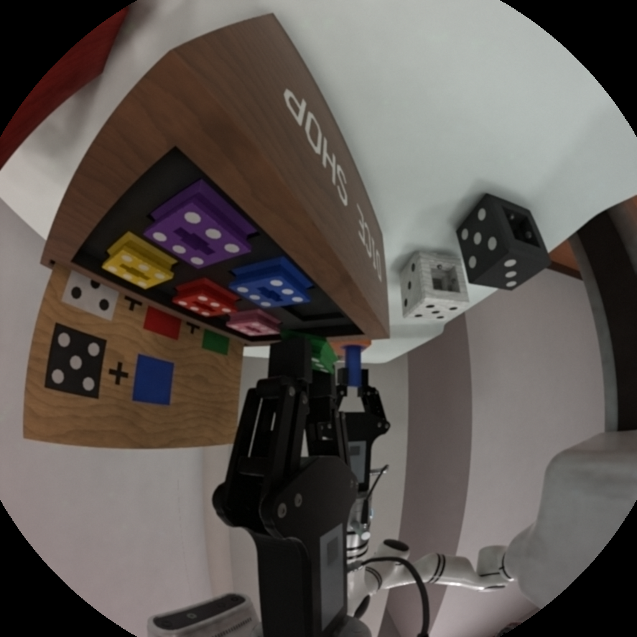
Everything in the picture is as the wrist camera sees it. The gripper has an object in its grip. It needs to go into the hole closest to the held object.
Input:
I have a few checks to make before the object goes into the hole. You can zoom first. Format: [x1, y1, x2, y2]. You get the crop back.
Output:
[240, 240, 380, 380]
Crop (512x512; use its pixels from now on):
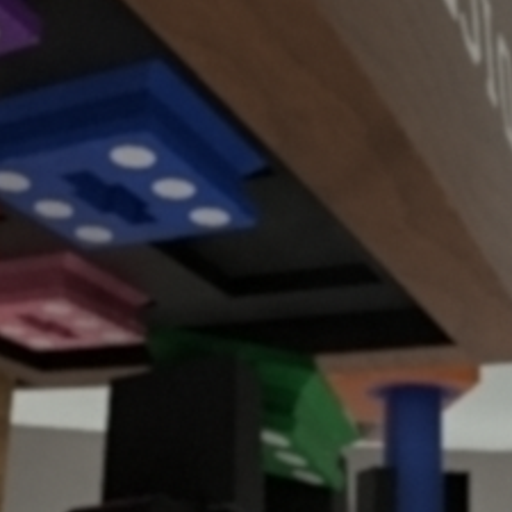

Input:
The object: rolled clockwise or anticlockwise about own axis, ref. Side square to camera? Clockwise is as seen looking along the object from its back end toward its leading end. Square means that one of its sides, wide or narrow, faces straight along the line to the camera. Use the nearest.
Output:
Anticlockwise

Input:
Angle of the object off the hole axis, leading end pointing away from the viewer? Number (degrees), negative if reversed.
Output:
+5

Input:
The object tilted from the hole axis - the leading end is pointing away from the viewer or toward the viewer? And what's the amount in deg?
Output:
Away, 5°

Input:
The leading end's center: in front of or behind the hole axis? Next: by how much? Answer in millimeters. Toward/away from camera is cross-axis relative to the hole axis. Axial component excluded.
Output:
In front, 4 mm

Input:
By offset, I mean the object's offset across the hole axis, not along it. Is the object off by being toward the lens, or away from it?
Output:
Toward the lens, 4 mm.

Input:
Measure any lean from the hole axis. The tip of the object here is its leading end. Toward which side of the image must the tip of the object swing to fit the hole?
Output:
Left

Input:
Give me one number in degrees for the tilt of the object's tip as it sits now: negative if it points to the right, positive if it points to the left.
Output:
-16°

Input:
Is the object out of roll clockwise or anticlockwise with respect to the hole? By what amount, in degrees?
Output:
Clockwise, 5°

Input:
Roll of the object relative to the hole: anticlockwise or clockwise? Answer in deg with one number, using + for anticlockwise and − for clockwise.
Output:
-5

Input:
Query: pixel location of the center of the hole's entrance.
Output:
(270, 263)

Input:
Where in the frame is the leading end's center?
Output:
(262, 374)

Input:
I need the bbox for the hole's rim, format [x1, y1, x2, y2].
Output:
[143, 217, 387, 298]

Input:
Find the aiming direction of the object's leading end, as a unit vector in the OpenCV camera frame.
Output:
[0.32, -0.87, 0.38]

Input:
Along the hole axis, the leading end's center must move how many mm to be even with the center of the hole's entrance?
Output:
18 mm

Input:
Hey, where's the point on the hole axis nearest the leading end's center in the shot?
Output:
(264, 381)

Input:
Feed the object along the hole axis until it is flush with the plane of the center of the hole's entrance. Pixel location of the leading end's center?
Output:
(269, 253)
